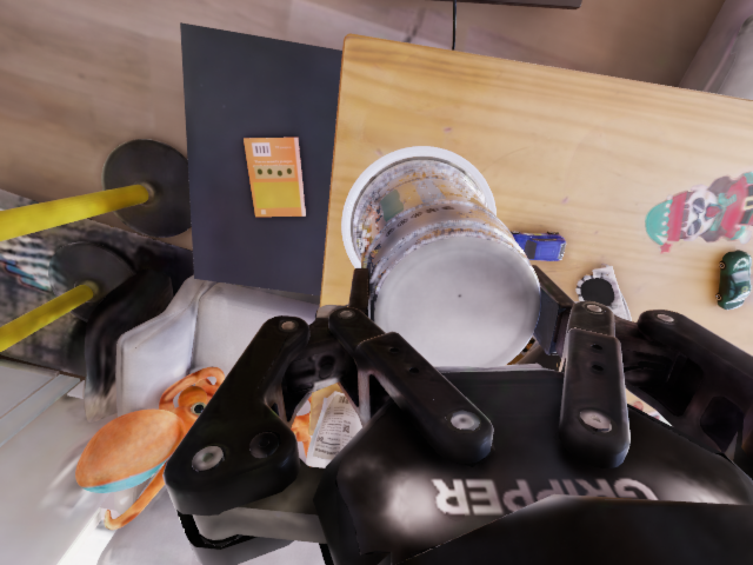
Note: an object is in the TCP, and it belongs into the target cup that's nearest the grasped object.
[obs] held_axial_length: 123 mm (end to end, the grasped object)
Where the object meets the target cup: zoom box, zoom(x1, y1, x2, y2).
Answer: zoom(300, 120, 570, 390)
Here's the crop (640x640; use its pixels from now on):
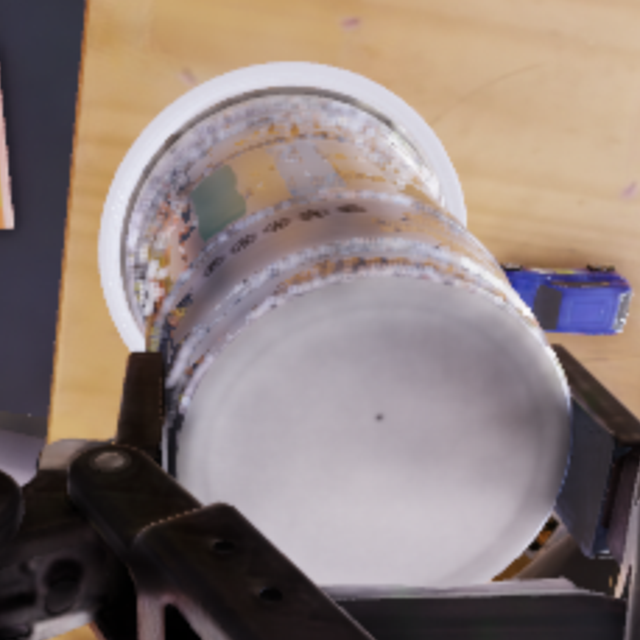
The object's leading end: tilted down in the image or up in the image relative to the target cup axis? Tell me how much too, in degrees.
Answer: up, 1.4°
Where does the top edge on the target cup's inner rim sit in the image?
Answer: (291, 72)
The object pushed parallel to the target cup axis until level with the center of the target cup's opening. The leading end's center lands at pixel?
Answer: (276, 241)
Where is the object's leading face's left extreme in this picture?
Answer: (119, 258)
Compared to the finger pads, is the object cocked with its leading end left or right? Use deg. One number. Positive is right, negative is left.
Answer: -0.3
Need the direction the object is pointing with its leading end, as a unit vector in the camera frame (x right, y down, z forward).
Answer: [0.00, -0.41, 0.91]
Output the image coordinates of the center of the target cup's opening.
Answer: (282, 258)
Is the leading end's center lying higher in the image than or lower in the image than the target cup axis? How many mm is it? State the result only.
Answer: higher, 5.4 mm
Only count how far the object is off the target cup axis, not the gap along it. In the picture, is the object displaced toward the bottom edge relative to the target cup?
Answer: No
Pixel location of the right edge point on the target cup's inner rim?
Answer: (457, 258)
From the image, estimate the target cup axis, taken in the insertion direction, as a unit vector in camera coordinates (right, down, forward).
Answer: [0.01, -0.38, 0.92]
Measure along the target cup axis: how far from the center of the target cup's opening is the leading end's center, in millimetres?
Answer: Hard to tell at this size: probably 10 to 39 mm. A closer look would help.
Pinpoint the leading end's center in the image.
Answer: (283, 258)
